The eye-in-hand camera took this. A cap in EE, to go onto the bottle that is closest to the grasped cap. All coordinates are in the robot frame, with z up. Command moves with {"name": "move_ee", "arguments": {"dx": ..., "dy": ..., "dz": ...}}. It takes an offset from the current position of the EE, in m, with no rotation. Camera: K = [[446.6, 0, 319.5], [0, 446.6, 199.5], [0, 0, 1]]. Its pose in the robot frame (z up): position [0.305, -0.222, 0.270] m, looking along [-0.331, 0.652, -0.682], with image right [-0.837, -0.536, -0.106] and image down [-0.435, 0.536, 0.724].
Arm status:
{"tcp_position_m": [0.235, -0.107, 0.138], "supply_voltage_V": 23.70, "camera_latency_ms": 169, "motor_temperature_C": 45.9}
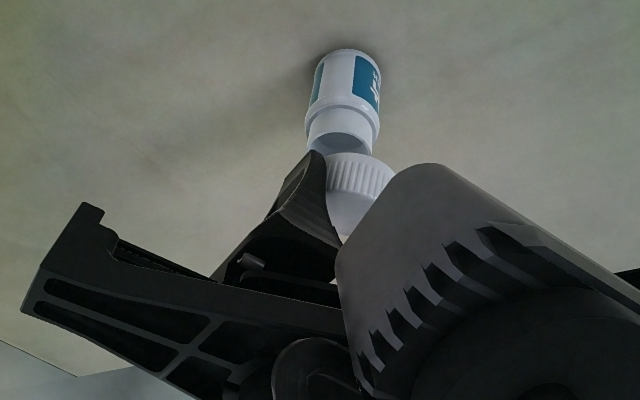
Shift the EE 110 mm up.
{"name": "move_ee", "arguments": {"dx": 0.000, "dy": 0.000, "dz": 0.110}}
